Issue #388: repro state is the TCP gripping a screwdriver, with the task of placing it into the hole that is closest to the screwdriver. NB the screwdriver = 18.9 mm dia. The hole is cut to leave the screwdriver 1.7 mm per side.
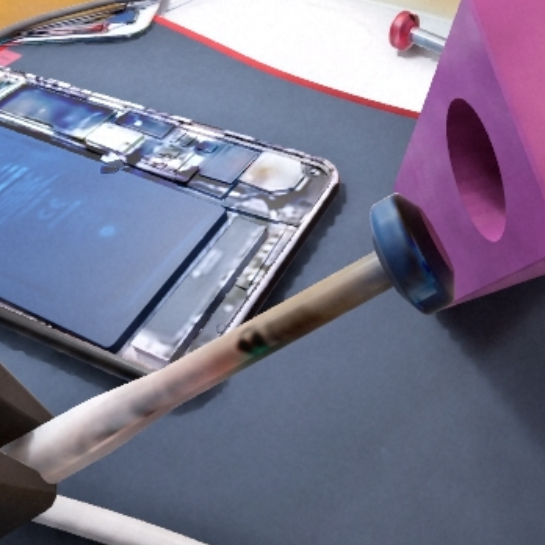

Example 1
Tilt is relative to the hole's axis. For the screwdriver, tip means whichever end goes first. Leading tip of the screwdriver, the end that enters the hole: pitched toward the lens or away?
Toward the lens

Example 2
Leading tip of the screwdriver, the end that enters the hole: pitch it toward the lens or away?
Away
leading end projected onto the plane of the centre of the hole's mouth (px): [480, 226]
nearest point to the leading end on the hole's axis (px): [427, 182]
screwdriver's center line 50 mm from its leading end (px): [153, 393]
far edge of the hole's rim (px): [454, 178]

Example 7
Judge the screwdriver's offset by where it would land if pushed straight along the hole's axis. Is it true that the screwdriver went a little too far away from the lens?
Yes

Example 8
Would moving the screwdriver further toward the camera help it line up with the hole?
Yes
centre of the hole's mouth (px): [473, 170]
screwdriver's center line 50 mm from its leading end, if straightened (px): [79, 349]
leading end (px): [437, 239]

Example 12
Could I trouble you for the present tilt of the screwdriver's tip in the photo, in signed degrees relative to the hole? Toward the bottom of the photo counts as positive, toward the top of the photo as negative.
-12°

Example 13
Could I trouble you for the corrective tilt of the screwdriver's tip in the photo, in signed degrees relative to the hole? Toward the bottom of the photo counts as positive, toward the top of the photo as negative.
+12°
